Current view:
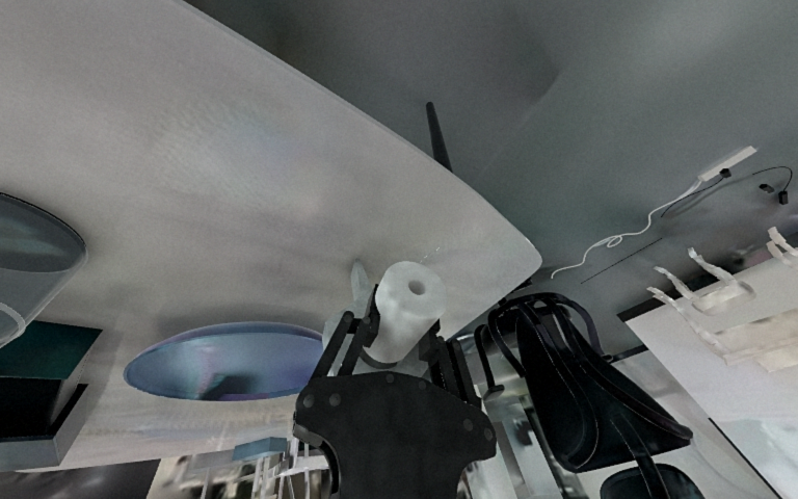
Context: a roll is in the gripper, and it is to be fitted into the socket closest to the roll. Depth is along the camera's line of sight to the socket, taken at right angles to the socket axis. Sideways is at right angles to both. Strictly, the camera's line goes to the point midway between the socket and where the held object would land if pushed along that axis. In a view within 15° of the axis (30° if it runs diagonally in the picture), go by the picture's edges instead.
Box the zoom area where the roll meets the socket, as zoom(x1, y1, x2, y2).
zoom(360, 270, 510, 420)
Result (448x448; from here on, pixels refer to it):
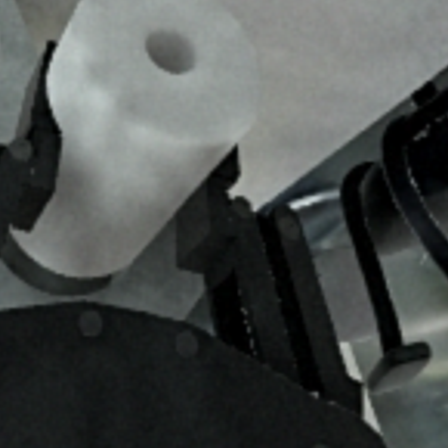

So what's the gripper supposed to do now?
It's lined up and straight, so push it straight in.
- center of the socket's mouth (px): (66,208)
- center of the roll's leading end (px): (77,194)
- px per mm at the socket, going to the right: 3.9
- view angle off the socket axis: 29 degrees
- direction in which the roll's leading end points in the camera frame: [-0.34, 0.69, 0.64]
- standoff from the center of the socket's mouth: 8.9 mm
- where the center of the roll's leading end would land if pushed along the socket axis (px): (67,210)
